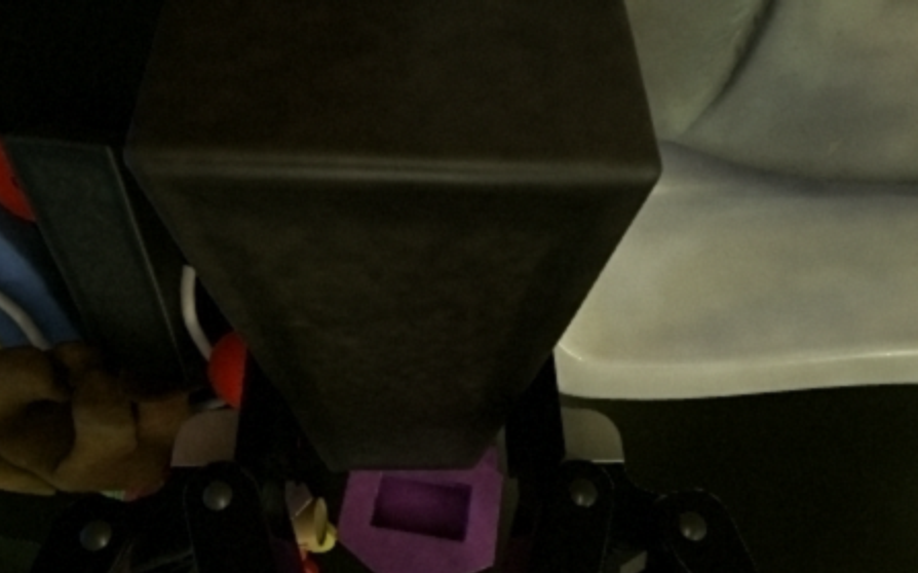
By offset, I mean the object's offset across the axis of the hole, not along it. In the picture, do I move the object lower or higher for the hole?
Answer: Move it lower in the picture.
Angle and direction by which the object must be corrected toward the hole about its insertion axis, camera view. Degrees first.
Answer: 10° clockwise
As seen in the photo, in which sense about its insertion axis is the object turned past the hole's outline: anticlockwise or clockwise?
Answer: anticlockwise
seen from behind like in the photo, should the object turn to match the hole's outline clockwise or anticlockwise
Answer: clockwise
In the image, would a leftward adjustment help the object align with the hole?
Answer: No
